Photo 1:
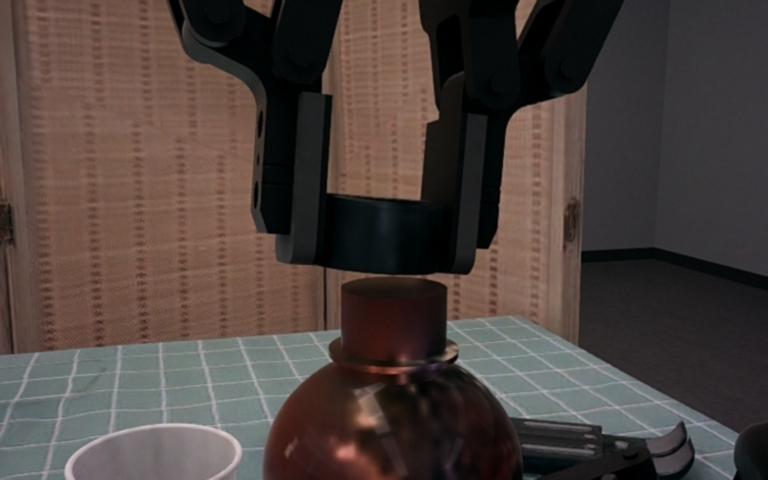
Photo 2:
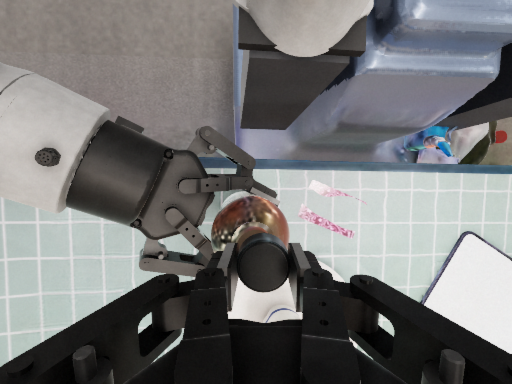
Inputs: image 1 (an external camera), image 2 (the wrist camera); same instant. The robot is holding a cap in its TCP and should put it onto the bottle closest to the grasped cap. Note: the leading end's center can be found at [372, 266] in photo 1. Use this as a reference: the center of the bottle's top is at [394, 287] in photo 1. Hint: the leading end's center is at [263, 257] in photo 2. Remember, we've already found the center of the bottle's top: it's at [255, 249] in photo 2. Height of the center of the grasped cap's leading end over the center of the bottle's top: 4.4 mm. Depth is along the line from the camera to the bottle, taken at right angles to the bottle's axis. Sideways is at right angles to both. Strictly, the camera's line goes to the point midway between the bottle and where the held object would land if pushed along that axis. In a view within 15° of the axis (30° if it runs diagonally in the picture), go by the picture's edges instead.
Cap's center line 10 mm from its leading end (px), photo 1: [376, 224]
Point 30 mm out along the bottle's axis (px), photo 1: [395, 159]
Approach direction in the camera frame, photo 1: [-0.01, 0.99, 0.16]
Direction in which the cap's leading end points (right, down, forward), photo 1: [-0.08, 0.99, 0.07]
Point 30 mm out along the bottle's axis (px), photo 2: [260, 264]
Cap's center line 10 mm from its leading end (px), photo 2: [263, 263]
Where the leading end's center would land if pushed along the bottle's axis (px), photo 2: [262, 255]
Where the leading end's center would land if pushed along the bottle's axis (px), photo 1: [372, 284]
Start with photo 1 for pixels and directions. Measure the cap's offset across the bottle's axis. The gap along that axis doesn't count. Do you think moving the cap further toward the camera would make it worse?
No
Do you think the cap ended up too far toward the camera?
No
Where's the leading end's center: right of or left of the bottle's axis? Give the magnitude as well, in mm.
5.1 mm left
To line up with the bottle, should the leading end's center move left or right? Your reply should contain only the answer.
Right
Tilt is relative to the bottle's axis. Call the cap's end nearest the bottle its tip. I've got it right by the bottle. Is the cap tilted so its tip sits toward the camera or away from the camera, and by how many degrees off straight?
Tip toward the camera, 5.4°
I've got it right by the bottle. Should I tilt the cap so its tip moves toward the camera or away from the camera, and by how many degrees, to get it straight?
Tip away from the camera, 5.4°
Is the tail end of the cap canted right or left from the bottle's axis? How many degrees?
4.3° right
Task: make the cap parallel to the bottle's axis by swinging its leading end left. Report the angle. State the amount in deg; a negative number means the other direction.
-4.3
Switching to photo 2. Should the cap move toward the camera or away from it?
toward
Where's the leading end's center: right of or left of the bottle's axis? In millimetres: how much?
2.8 mm right
